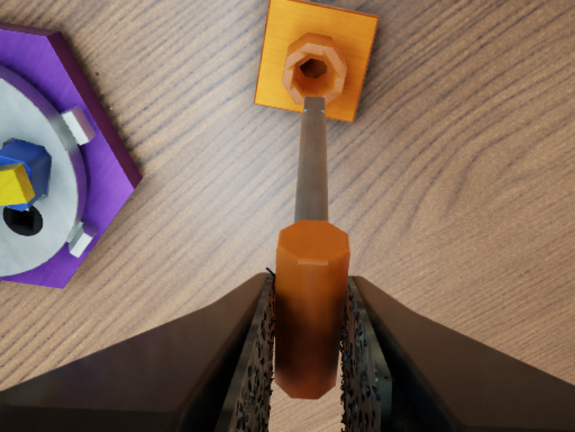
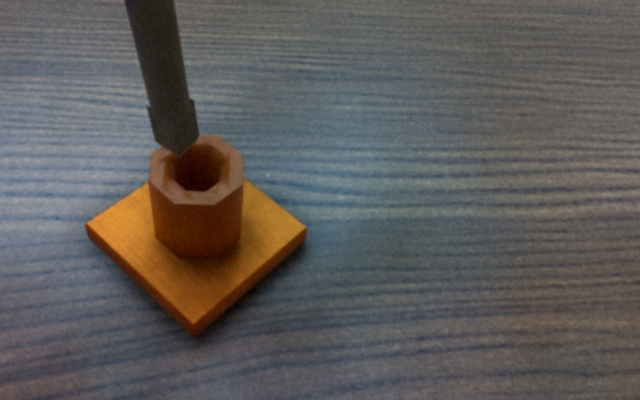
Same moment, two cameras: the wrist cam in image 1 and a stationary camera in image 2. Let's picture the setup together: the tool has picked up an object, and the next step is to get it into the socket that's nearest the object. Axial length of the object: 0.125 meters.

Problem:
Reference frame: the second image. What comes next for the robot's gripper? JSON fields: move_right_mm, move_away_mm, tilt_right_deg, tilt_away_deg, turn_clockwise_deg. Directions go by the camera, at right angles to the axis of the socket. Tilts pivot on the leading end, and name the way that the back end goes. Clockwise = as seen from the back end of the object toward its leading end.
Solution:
{"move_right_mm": 4.5, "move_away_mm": 5.6, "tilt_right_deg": 4, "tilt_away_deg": 4, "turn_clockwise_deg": 0}

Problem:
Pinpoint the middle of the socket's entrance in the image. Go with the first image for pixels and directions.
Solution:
(314, 76)

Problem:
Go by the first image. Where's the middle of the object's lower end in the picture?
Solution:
(314, 103)

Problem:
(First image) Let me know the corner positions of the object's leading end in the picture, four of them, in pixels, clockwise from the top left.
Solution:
(305, 94), (323, 95), (322, 112), (304, 111)

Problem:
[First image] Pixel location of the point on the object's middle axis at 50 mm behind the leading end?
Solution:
(312, 162)

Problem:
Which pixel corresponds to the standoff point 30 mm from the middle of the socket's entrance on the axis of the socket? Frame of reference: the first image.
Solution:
(314, 94)

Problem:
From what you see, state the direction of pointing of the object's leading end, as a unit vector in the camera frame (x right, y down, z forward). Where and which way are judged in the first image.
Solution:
[0.05, -0.56, 0.83]

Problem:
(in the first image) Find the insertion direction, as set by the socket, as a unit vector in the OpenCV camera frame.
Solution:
[0.04, -0.46, 0.89]

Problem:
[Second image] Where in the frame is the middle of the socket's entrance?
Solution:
(197, 167)

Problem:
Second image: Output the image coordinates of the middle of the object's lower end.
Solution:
(178, 144)

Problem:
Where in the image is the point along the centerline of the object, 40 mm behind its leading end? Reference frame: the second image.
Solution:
(154, 22)

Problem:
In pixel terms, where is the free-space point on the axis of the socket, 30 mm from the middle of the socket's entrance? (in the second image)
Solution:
(194, 87)

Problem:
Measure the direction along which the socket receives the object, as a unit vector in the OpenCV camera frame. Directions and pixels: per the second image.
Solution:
[-0.13, 0.61, 0.78]

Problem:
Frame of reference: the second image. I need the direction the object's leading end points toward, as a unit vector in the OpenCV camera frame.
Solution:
[-0.07, 0.54, 0.84]

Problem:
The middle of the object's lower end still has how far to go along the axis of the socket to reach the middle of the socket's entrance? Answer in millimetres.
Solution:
15.8 mm

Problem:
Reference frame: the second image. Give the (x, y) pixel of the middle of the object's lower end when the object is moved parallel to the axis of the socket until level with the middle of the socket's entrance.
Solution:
(181, 183)

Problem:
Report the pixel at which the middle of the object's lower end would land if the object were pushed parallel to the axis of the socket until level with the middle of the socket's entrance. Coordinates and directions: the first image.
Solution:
(313, 93)

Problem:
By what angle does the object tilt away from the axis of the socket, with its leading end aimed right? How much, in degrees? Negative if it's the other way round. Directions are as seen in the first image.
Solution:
1
